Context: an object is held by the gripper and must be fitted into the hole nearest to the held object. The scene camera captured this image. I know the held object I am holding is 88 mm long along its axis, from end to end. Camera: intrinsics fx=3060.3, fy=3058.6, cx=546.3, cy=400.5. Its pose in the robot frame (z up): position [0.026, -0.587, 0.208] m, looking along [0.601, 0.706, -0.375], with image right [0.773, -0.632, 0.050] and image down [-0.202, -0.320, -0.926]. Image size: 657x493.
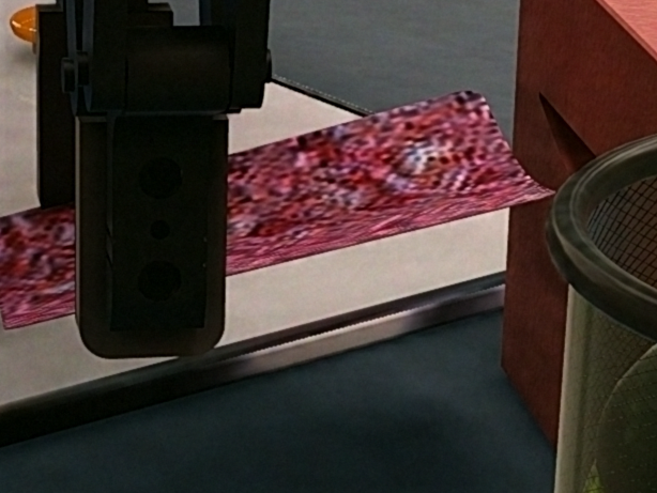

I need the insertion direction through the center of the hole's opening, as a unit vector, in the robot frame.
[0.91, -0.41, 0.00]

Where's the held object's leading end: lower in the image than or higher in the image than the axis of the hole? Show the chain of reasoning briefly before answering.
Leading end at (520, 154), hole at (583, 168)
Gap along the axis ≈ 9.9 mm
Pushed straight in, it lands at (579, 152)
Its miss has a component of 16.3 px up in the image
Scale that way ≈ 6.09 px/mm
Offset = 16.3 / 6.09 = 2.7 mm
Final answer: higher

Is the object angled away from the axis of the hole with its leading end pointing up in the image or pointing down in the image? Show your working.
Leading end at (520, 154)
50 mm back along its center line: (225, 230)
If it were straight, that would be at (218, 164)
The difference has a component of 66.7 px down in the image
At about 6.23 px/mm, that's 66.7 / 6.23 = 10.7 mm
Its rear end leans asin(10.7 / 50) = 12° that way, so its leading end points up in the image
Final answer: up

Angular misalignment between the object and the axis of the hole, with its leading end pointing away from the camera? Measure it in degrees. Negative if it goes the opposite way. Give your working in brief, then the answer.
If it were straight, the object would be seen about 75° from end-on
It's seen about 80° from end-on
Its rear end leans 80 - 75 = 5° farther from the camera, so its leading end points closer to the camera
Final answer: -5

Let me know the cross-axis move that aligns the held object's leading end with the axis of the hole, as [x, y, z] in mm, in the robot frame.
[-1.3, -2.9, -1.8]

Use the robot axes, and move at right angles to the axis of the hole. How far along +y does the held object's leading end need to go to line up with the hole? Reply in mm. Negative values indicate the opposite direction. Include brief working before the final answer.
Move down in the image ≈ 2.7 mm, along [-0.13, -0.29, -0.95]
Move farther from the camera ≈ -2.4 mm, along [0.39, 0.87, -0.31]
y: 2.7 × -0.29 + -2.4 × 0.87 = -2.9 mm
Final answer: -2.9

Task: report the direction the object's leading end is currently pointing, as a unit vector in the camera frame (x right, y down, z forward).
[0.95, -0.26, 0.16]

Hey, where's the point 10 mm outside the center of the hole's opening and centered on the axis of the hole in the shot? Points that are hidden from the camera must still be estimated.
(524, 170)
